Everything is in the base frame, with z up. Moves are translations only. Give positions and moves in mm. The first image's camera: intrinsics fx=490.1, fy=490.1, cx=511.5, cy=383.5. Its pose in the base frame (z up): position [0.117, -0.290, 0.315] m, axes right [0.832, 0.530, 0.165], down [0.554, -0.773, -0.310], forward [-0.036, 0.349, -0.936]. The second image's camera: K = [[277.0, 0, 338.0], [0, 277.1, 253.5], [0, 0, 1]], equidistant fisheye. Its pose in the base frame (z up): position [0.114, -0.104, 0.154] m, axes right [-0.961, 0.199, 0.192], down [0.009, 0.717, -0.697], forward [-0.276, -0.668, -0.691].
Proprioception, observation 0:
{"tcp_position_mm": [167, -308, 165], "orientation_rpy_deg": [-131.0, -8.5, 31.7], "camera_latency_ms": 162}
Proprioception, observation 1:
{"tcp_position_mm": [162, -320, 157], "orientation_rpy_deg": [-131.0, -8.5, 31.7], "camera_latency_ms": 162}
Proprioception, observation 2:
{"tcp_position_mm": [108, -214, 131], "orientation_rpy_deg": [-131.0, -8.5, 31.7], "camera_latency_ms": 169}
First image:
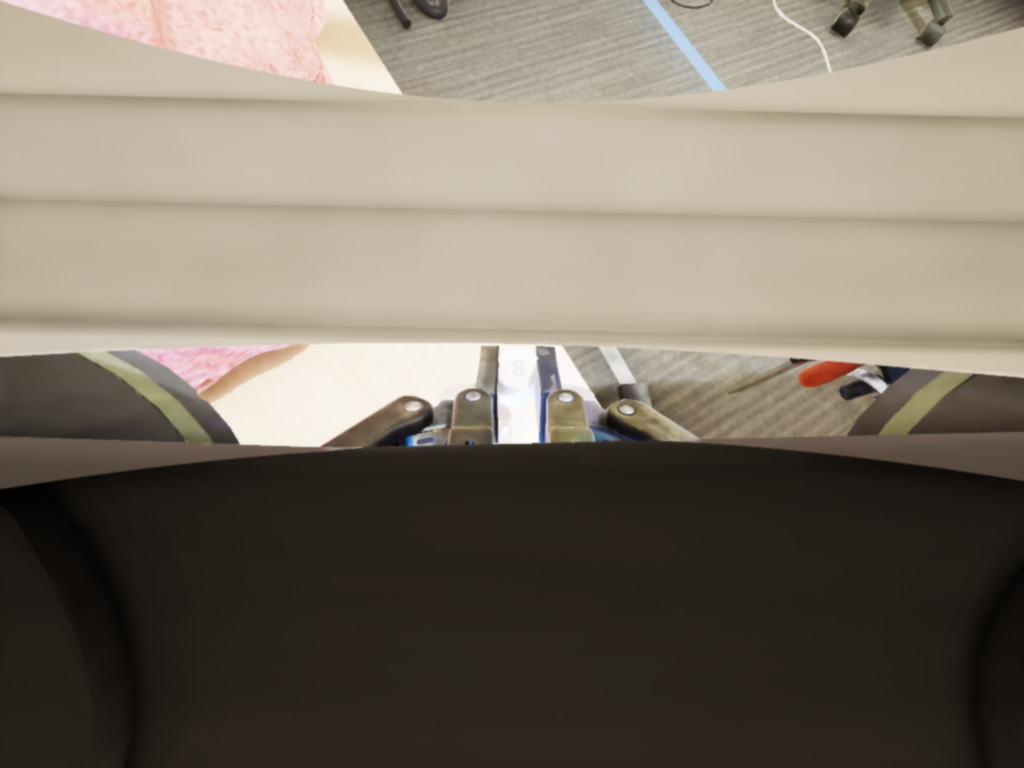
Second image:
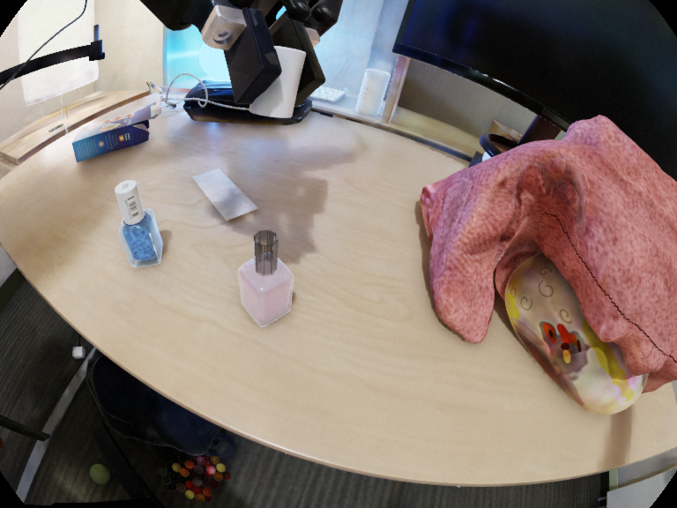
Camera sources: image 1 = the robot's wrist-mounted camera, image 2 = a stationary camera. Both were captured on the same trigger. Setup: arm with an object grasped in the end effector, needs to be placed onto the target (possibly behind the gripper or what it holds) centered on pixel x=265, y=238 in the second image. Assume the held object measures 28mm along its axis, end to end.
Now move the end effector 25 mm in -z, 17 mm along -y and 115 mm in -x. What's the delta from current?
[-115, -17, -25]

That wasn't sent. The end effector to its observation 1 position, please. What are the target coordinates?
[162, -320, 157]

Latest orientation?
[-131.0, -8.5, 31.7]
